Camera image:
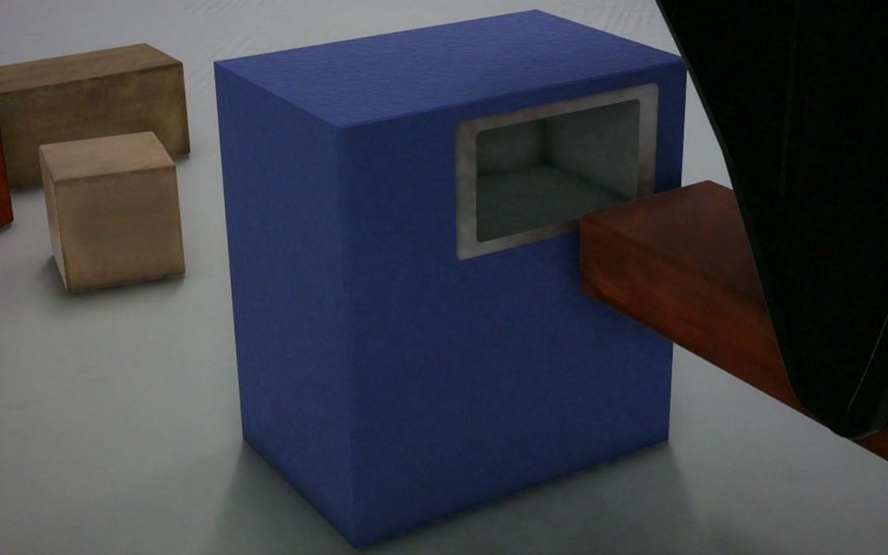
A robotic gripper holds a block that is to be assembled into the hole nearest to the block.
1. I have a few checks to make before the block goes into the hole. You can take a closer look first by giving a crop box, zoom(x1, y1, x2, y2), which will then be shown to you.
zoom(420, 10, 840, 430)
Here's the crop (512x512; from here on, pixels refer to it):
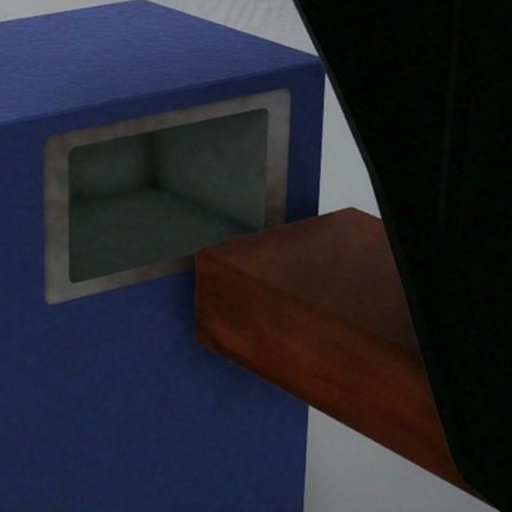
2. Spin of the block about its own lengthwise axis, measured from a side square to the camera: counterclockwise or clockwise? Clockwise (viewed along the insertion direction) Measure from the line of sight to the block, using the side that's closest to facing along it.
Counterclockwise
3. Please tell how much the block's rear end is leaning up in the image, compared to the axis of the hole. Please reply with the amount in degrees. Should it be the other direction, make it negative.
0
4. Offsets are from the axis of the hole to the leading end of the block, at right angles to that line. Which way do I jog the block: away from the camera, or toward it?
toward
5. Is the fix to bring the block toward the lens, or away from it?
Toward the lens, 19.0 mm.
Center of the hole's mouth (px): (170, 194)
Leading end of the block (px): (273, 272)
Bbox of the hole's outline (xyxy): [67, 106, 268, 284]
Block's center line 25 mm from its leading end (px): (392, 329)
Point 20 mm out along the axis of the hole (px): (259, 235)
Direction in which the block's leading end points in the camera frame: [-0.53, -0.33, 0.78]
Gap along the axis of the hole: 5.7 mm
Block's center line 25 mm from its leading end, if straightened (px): (391, 330)
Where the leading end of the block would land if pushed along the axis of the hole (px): (248, 260)
